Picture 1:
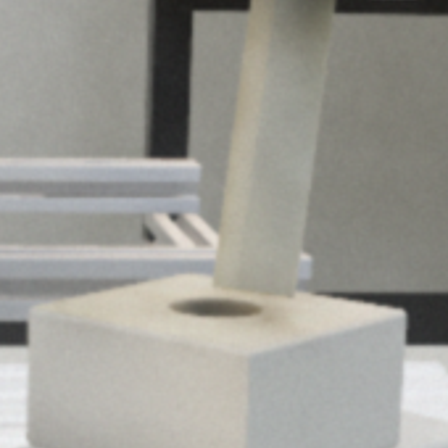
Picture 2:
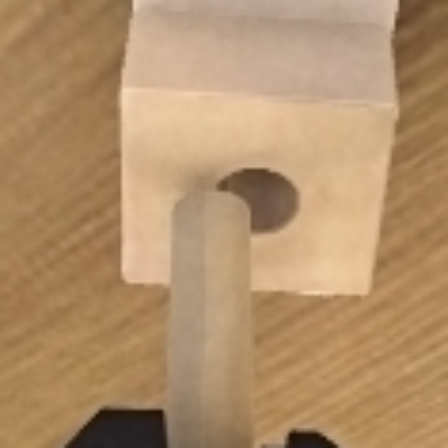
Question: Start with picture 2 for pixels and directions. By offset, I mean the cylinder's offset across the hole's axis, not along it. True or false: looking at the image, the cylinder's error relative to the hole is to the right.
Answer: False

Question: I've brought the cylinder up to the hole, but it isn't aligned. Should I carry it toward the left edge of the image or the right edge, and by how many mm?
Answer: The right edge, 4.9 mm

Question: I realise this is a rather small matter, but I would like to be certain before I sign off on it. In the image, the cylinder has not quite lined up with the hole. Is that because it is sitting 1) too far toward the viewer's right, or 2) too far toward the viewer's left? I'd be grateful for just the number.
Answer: 2

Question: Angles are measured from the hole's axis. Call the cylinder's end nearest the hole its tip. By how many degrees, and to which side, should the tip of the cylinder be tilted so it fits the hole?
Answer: 2.2° to the right

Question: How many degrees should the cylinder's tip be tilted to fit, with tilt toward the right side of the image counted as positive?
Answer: 2.2°

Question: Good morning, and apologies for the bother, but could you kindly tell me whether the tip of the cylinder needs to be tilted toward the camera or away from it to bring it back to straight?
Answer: Away
